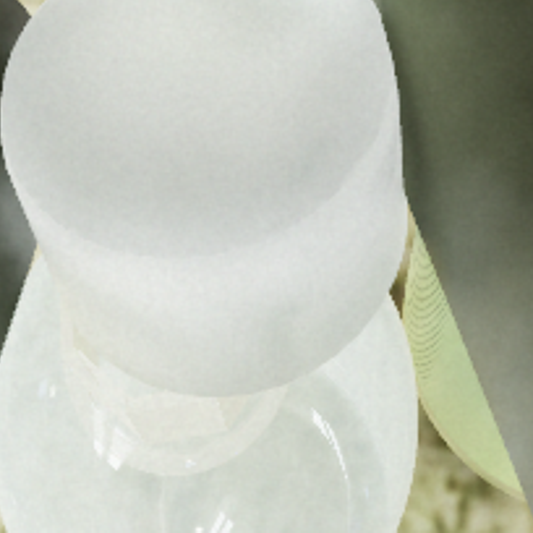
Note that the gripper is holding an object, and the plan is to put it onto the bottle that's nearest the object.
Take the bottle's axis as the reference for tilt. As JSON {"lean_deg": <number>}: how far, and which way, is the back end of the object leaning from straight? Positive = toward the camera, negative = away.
{"lean_deg": -11}
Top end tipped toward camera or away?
away
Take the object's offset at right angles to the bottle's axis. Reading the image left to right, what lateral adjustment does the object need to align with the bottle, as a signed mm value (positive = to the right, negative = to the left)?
-8.0 mm
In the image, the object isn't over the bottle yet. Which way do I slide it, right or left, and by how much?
Left, 8.0 mm
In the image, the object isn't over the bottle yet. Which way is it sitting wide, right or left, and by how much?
Right, 8.0 mm
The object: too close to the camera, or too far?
Too close
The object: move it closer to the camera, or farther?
Farther
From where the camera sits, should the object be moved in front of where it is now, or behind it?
behind
